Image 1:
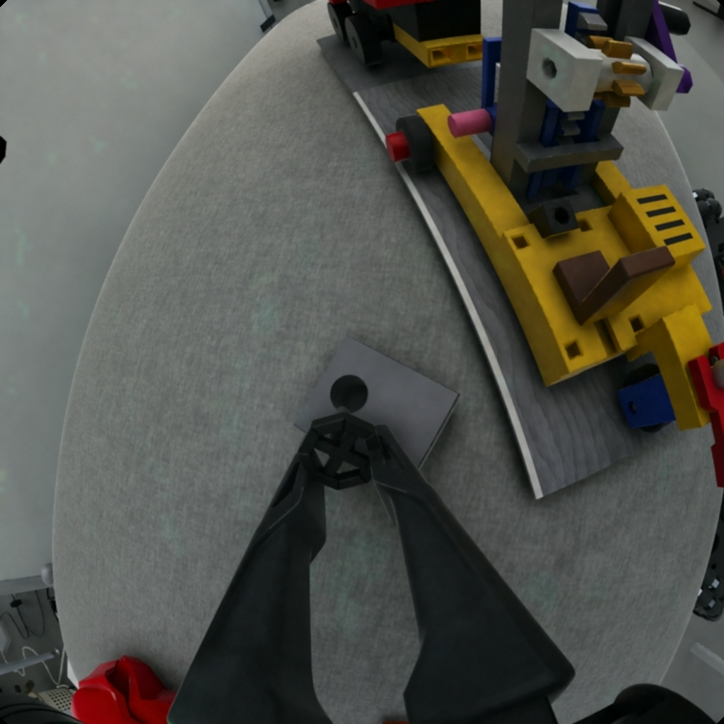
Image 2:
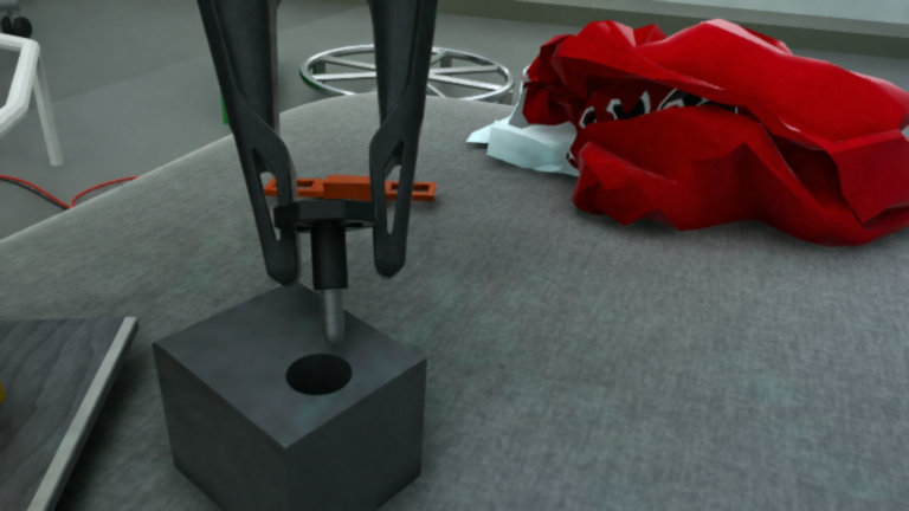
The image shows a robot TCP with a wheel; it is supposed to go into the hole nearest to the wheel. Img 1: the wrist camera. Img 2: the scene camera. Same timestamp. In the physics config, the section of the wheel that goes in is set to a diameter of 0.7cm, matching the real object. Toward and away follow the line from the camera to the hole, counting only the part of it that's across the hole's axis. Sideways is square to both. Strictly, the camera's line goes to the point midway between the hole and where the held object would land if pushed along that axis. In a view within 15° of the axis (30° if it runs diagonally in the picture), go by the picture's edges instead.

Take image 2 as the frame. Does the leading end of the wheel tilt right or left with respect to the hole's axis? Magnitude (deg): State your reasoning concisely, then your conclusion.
Leading end at (333, 344)
20 mm back along its center line: (328, 245)
If it were straight, that would be at (331, 257)
The difference has a component of 2.0 px left
At about 5.21 px/mm, that's 2.0 / 5.21 = 0.4 mm
Its back end leans asin(0.4 / 20) = 1° that way, so its leading end points right
Final answer: 1 degree right

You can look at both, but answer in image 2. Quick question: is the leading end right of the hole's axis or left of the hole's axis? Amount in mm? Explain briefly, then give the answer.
Leading end at (333, 344), hole at (319, 373)
Gap along the axis ≈ 3.3 mm
Pushed straight in, it lands at (334, 357)
Its miss has a component of 15.5 px right
Scale that way ≈ 5.1 px/mm
Offset = 15.5 / 5.1 = 3.0 mm
Final answer: 3.0 mm right

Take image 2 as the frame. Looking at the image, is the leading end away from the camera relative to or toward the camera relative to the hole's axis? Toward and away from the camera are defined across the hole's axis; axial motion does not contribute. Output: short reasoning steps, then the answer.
Image 2: leading end at (333, 344), hole at (319, 373)
Image 1: leading end at (342, 409), hole at (348, 393)
Let g be the gap along the axis, d the offset away from image 2's camera, and s the offset to the right in image 2
s ≈ 3.0 mm
In image 2 it looks 5.6 mm out along the axis: 0.78 g + 0.63 d - 0.01 s = 5.6
In image 1 it looks -1.2 mm out along the axis: 0.3 g - 0.78 d + 0.55 s = -1.2
Solving: g = 3.3 mm, d = 4.9 mm
Final answer: away

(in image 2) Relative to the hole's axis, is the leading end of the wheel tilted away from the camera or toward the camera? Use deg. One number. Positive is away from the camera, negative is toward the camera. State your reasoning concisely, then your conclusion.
If it were straight, the wheel would be seen about 53° from end-on
It's seen about 88° from end-on
Its back end leans 88 - 53 = 35° away from the camera, so its leading end points toward the camera
Final answer: -35
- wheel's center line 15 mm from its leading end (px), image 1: (341, 432)
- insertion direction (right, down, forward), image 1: [0.21, 0.25, 0.94]
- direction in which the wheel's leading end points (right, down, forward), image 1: [-0.04, -0.29, 0.95]
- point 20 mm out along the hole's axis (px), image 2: (315, 287)
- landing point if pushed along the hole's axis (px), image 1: (345, 411)
